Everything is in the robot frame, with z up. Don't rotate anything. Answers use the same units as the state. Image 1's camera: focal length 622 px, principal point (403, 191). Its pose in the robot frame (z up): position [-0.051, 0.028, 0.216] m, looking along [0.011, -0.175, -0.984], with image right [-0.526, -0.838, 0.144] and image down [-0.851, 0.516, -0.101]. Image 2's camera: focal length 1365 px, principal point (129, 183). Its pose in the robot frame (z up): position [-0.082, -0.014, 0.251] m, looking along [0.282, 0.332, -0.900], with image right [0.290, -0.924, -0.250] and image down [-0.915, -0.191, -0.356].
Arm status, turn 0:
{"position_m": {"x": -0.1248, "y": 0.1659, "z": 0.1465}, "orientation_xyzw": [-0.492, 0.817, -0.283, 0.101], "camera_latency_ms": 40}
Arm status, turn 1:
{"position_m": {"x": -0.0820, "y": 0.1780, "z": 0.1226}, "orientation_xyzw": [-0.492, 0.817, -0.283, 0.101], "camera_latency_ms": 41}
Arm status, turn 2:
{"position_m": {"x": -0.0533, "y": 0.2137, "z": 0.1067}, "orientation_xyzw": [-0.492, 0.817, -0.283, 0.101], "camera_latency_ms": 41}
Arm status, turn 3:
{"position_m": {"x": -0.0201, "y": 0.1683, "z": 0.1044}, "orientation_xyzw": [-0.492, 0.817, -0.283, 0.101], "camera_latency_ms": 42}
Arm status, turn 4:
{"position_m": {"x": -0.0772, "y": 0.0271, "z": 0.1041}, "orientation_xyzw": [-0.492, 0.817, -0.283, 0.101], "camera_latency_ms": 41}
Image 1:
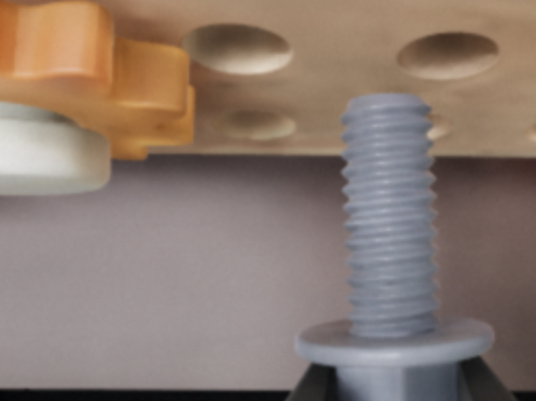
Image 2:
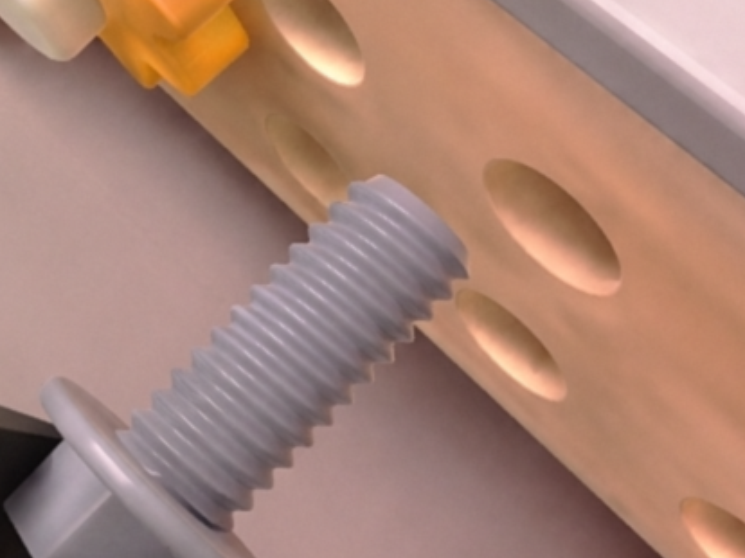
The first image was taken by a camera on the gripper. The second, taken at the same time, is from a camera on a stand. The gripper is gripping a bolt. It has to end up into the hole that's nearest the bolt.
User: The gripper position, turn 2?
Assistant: {"x": -0.0533, "y": 0.2137, "z": 0.1067}
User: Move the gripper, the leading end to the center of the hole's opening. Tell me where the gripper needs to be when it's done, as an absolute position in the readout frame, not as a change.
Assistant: {"x": -0.0762, "y": 0.0147, "z": 0.1061}
